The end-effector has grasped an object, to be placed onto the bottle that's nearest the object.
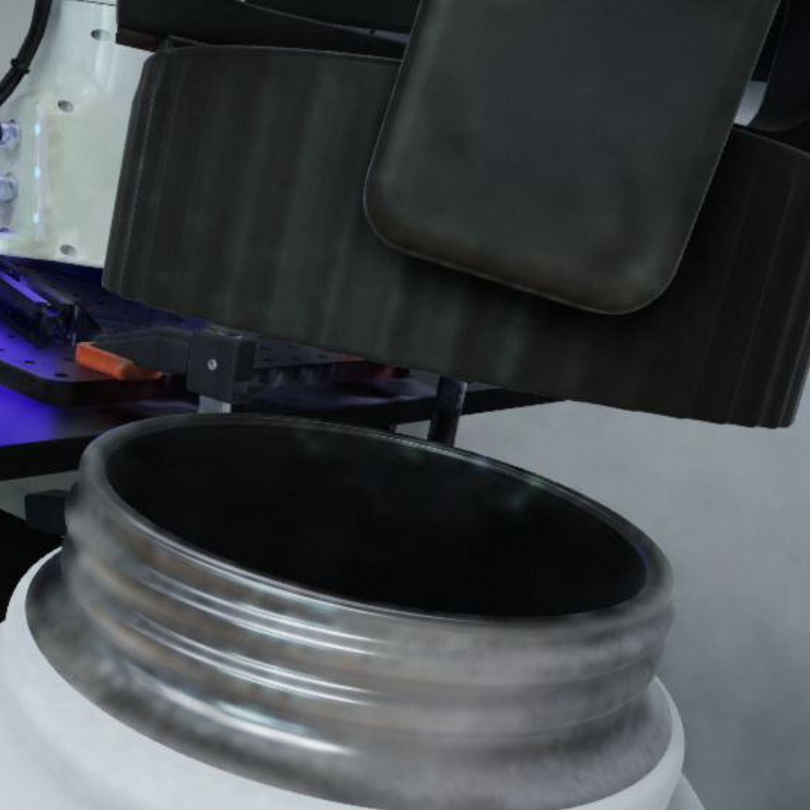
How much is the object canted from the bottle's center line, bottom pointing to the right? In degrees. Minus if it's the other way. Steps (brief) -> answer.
Bottom at (437,351)
10 mm back along its center line: (459,251)
If it were straight, that would be at (458,252)
The difference has a component of 0.2 px to the right
At about 10.08 px/mm, that's 0.2 / 10.08 = 0.0 mm
Its top leans asin(0.0 / 10) = 0° that way
=> 0
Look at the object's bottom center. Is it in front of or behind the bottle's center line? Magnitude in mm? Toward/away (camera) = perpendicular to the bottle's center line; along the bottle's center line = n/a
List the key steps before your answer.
Bottom at (437,351), bottle at (378,495)
Gap along the axis ≈ 13.0 mm
Pushed straight on, it lands at (410,471)
Its miss has a component of 29.8 px away from the viewer
Scale that way ≈ 2.69 px/mm
Offset = 29.8 / 2.69 = 11.1 mm
=> behind, 11.1 mm
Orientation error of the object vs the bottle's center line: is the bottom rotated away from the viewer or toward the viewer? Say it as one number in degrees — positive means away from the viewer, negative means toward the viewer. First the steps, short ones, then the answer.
If it were straight, the object would be seen about 81° from end-on
It's seen about 87° from end-on
Its top leans 87 - 81 = 6° away from the viewer, so its bottom points toward the viewer
=> -6
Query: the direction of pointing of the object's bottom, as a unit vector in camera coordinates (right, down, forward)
[-0.18, 0.95, 0.25]
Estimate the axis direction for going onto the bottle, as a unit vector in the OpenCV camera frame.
[-0.17, 0.92, 0.35]
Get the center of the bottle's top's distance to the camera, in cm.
11.4 cm
